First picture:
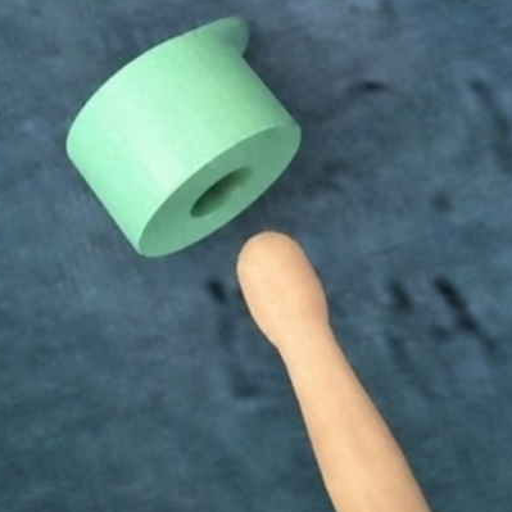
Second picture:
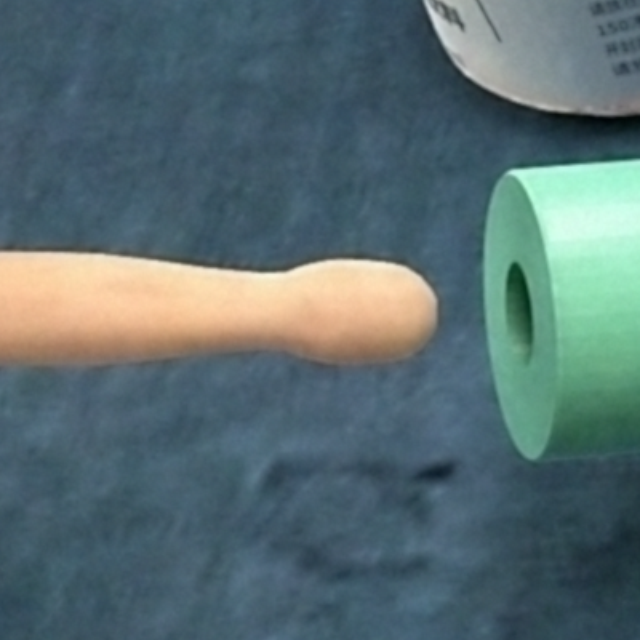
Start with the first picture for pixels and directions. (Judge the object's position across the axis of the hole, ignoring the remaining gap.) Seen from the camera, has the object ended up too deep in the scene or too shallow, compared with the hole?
Too shallow

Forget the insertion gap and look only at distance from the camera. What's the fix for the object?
Move it away from the camera.

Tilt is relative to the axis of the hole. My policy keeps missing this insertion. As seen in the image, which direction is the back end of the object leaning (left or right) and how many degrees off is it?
Left, 13 degrees

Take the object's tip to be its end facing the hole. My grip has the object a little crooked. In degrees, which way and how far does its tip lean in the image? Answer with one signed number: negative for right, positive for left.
-13°

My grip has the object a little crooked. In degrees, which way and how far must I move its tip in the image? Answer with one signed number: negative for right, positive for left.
13°

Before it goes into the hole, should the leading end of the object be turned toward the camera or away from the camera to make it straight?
away
